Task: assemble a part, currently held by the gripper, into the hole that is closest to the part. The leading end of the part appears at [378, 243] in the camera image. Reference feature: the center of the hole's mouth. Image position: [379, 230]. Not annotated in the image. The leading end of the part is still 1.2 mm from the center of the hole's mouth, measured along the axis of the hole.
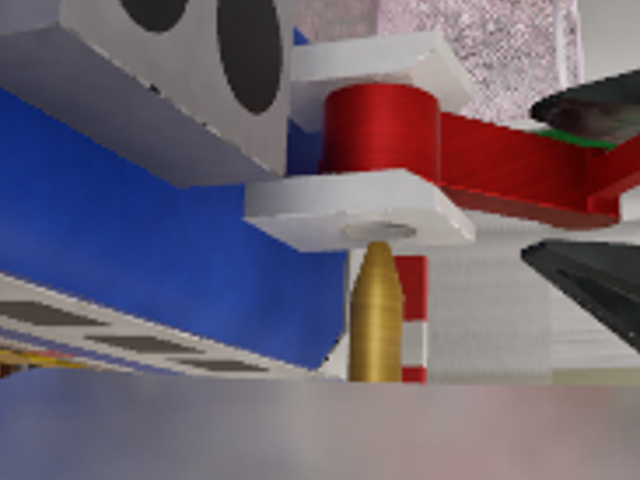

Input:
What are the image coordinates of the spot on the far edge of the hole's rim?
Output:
[379, 238]
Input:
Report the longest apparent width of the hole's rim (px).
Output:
68 px
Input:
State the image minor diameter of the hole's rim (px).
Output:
16 px
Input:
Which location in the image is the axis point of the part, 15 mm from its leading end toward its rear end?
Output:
[375, 342]
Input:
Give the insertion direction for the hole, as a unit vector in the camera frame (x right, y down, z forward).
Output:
[0.04, -0.95, 0.30]
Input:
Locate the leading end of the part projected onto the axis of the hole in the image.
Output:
[379, 238]
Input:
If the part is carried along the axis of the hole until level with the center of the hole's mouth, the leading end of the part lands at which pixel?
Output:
[379, 236]
